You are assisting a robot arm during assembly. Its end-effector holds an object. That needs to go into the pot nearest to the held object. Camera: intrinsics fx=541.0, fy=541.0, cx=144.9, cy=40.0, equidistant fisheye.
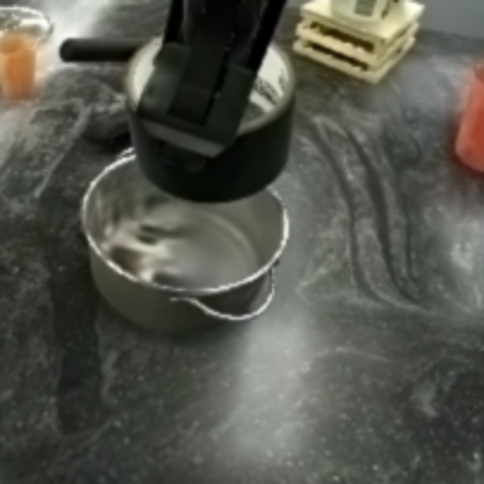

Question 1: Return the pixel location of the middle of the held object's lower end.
(212, 140)

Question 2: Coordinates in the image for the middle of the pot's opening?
(186, 210)

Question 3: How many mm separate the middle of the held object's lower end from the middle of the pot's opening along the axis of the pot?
45.5 mm

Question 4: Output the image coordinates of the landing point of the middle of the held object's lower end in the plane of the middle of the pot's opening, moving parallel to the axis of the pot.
(202, 200)

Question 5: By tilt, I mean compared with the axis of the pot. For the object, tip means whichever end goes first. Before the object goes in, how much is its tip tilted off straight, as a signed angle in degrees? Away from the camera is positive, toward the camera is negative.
+12.4°

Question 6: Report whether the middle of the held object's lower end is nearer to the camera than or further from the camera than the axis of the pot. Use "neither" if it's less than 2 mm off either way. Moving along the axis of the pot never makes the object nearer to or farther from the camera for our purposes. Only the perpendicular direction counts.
Further

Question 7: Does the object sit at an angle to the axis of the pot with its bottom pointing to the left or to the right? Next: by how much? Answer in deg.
6.9° right
